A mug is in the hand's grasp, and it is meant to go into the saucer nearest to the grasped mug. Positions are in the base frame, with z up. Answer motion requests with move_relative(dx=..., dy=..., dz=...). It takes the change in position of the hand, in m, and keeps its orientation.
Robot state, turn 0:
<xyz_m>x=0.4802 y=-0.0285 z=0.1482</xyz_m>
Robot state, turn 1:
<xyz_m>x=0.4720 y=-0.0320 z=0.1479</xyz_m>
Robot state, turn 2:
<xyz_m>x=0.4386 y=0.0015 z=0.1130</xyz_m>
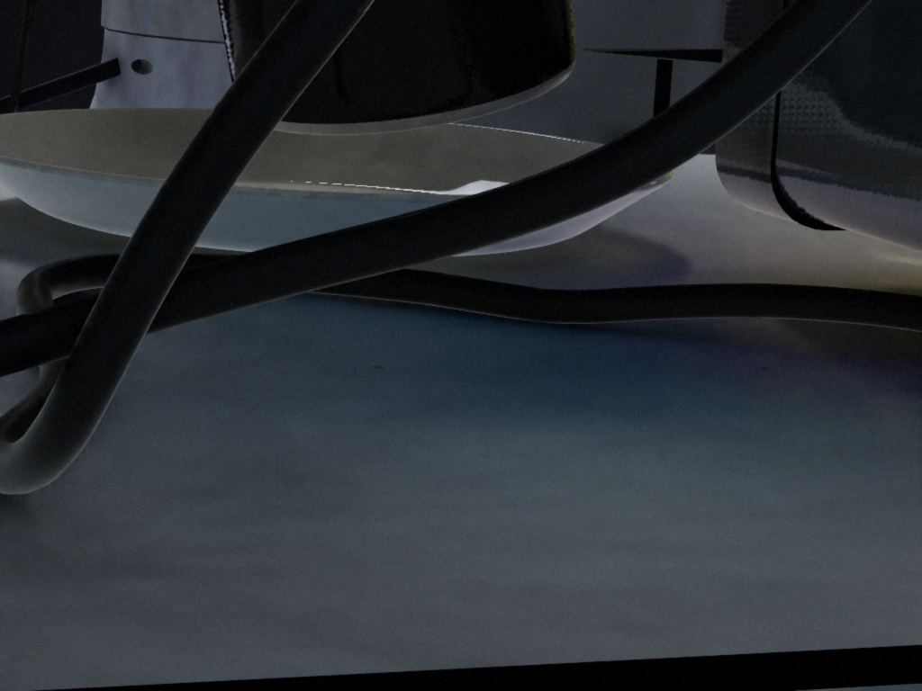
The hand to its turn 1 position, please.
move_relative(dx=0.0334, dy=-0.0335, dz=0.0349)
